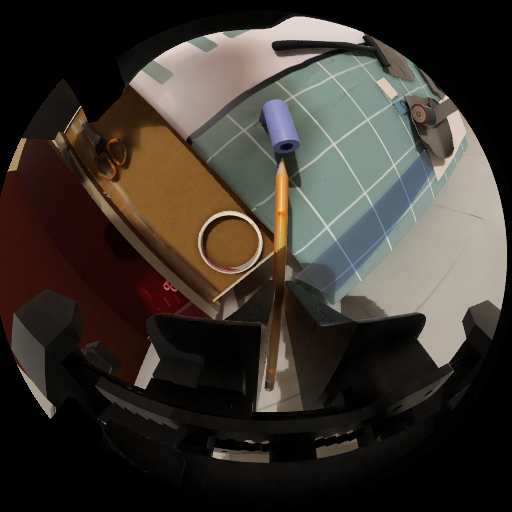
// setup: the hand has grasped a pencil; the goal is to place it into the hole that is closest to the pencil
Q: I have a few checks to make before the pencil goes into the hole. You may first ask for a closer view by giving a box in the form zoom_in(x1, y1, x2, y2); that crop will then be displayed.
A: zoom_in(220, 120, 320, 220)
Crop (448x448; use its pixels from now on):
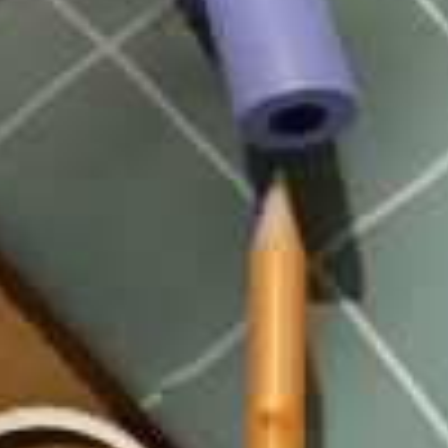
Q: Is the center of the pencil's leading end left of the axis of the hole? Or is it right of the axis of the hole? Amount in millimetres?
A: Left, 4.5 mm
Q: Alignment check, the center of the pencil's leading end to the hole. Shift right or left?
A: Right
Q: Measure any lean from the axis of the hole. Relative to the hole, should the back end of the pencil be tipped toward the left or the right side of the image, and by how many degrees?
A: Toward the right side, 12 degrees
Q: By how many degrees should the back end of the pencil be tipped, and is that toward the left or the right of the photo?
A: 12°, toward the right.
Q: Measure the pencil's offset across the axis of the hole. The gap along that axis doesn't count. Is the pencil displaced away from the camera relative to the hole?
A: Yes
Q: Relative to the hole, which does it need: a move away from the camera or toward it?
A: toward
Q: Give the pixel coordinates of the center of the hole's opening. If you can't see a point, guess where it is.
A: (298, 120)
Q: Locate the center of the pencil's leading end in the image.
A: (277, 167)
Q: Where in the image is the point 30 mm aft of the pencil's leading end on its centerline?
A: (275, 368)
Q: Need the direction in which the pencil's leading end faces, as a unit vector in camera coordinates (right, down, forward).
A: [0.04, -1.00, -0.09]
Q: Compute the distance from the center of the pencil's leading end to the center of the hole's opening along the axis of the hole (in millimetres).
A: 5.3 mm
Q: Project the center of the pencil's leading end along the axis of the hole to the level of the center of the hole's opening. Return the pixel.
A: (270, 136)
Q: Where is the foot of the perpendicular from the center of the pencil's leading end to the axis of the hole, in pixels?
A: (307, 151)
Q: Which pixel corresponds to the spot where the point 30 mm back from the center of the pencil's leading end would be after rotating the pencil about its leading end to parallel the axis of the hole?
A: (322, 364)
